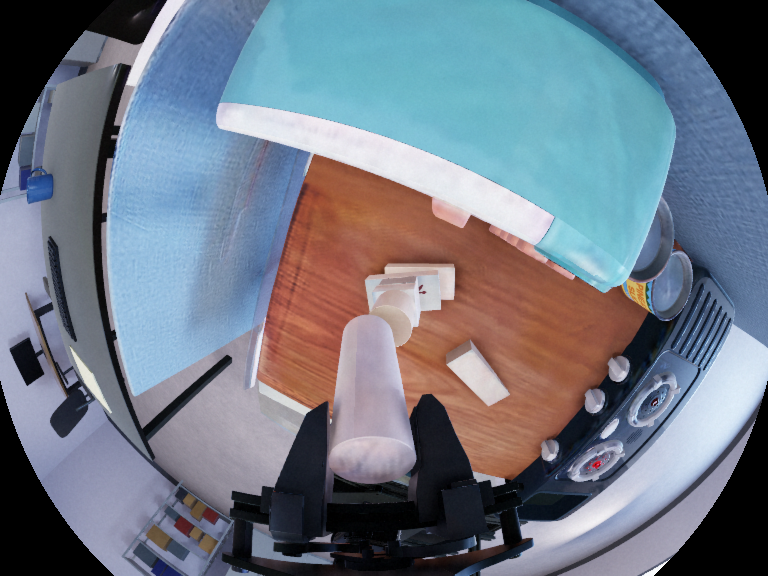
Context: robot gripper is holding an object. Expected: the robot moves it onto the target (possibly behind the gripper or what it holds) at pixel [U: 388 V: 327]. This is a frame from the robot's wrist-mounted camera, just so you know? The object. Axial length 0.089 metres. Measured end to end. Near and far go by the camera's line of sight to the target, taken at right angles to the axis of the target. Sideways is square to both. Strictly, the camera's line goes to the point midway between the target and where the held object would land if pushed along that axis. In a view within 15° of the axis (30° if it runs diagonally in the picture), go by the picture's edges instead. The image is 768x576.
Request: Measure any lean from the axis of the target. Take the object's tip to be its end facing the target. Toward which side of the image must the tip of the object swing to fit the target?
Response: Right
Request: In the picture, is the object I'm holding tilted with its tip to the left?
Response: Yes
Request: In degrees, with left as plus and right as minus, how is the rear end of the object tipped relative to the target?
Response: -14°
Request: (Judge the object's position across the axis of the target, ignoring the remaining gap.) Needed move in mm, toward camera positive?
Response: 6.4 mm
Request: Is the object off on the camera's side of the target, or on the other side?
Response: the other side
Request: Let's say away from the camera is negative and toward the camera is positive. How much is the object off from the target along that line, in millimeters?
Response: -6.4 mm
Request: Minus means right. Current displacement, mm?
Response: 9.1 mm
